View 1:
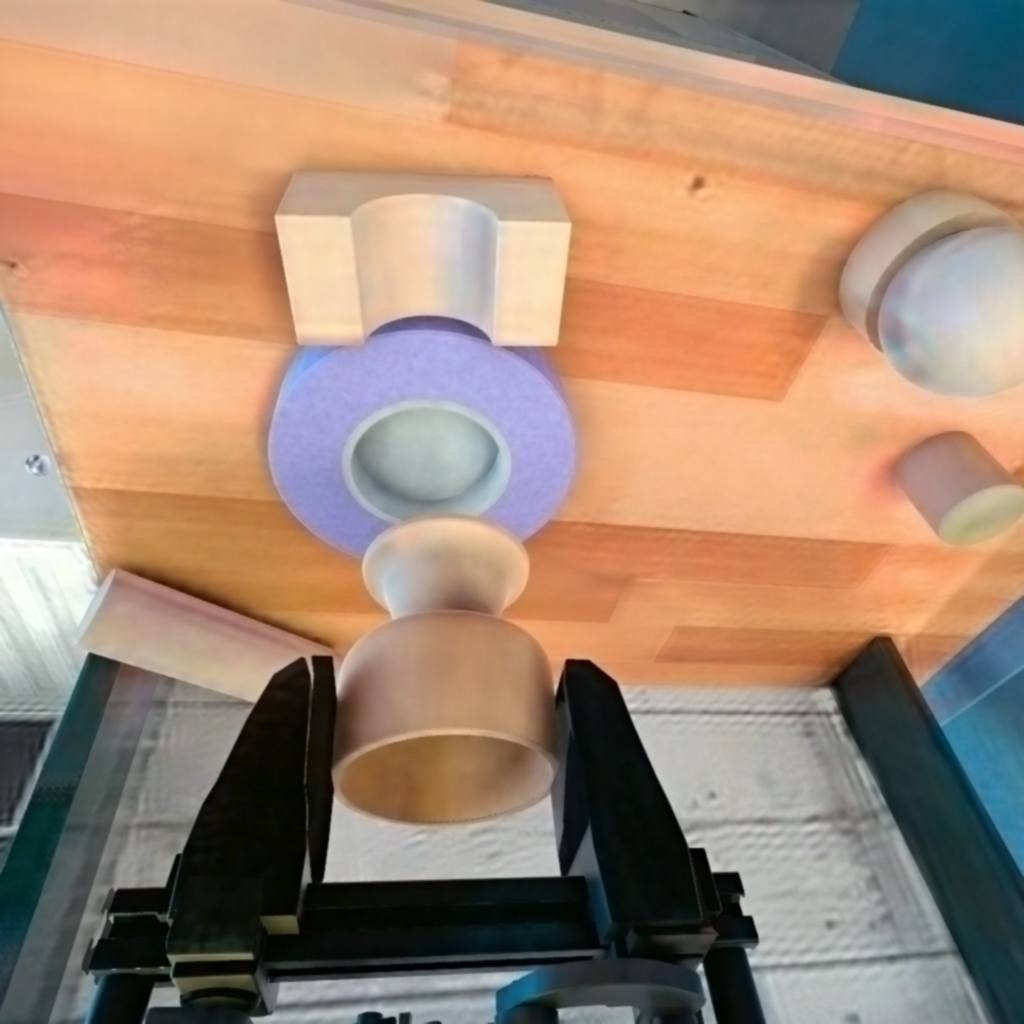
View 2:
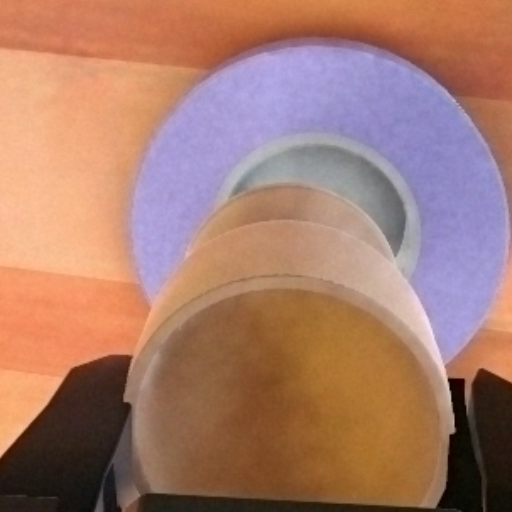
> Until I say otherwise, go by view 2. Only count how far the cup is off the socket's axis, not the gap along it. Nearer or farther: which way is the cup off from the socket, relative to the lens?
Nearer
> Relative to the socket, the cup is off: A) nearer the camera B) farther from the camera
A
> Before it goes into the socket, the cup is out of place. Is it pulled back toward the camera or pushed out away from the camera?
Pulled back
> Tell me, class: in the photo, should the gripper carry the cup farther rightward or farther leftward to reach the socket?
It should carry it farther rightward.
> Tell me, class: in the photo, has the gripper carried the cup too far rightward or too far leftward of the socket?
It has carried it too far leftward.
